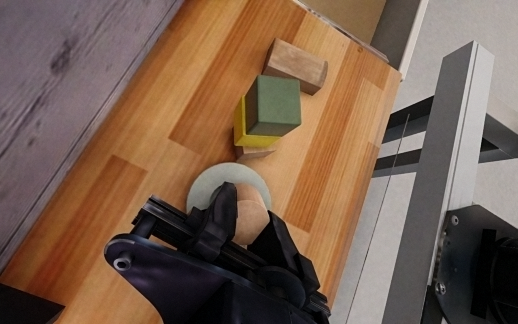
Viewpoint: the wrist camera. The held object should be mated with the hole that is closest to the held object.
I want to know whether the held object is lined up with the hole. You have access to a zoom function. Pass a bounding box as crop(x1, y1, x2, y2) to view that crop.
crop(180, 150, 290, 260)
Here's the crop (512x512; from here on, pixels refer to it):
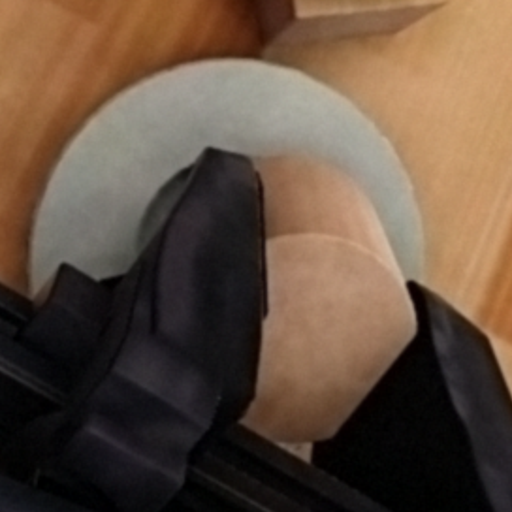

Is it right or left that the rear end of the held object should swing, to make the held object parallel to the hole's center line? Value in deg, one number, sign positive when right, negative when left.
8

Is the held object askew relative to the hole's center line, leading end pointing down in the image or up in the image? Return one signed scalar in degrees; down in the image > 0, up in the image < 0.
-25

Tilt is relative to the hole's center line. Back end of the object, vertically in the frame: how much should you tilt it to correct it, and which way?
25°, up

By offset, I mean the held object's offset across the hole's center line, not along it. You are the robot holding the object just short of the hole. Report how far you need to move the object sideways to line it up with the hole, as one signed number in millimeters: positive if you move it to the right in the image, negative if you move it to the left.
-5.3 mm

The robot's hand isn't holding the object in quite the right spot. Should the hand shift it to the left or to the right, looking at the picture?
It should shift it to the left.

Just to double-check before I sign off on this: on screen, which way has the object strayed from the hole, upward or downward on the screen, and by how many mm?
Upward, 1.3 mm

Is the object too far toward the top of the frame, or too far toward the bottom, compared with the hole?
Too far toward the top

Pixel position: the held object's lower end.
(285, 245)

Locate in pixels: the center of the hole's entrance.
(237, 255)

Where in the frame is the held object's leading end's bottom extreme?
(280, 334)

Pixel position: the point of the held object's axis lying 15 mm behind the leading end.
(292, 293)

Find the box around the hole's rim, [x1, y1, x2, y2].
[133, 154, 335, 359]

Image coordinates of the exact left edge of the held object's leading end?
(186, 240)

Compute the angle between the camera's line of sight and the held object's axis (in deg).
25

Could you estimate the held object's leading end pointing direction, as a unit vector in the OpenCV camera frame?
[-0.14, -0.25, 0.96]

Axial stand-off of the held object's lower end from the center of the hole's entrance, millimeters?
Can't tell exactly from nearly end-on: about 0 to 18 mm. A look from the side would help.

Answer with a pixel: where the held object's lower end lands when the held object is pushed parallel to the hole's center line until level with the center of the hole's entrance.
(271, 246)

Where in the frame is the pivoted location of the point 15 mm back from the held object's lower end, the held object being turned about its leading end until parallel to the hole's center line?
(310, 245)
